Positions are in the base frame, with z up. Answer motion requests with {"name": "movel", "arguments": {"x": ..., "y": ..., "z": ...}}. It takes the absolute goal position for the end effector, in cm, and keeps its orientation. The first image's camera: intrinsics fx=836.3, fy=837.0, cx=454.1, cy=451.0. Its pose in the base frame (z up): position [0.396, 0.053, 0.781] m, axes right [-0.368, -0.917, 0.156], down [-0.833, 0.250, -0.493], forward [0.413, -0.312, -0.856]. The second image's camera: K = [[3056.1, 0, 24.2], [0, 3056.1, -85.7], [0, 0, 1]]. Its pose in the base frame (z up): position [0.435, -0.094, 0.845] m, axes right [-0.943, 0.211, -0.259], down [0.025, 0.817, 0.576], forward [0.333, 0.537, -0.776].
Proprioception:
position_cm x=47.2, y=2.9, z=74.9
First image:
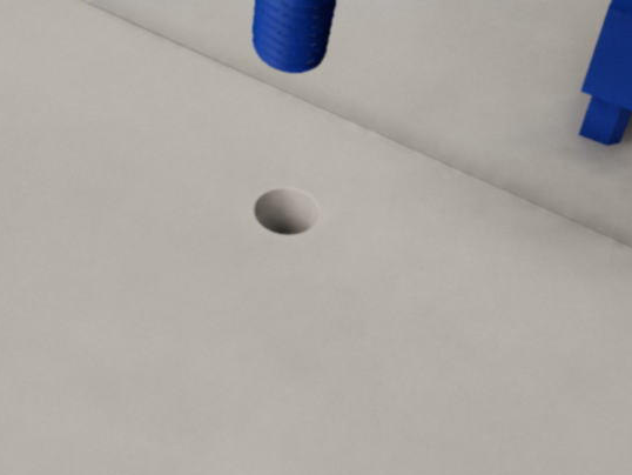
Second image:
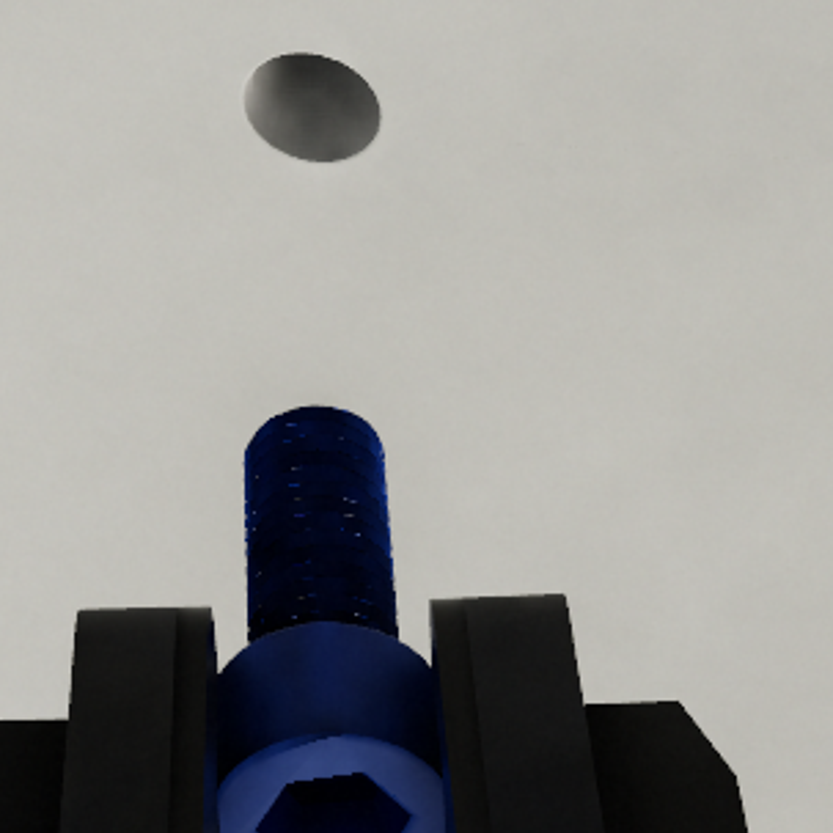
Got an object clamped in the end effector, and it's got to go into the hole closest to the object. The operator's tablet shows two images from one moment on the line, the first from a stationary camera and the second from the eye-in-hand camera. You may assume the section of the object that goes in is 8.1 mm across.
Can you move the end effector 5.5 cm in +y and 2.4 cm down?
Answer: {"name": "movel", "arguments": {"x": 47.2, "y": 8.4, "z": 72.5}}
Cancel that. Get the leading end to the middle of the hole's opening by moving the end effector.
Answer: {"name": "movel", "arguments": {"x": 47.8, "y": 2.8, "z": 71.8}}
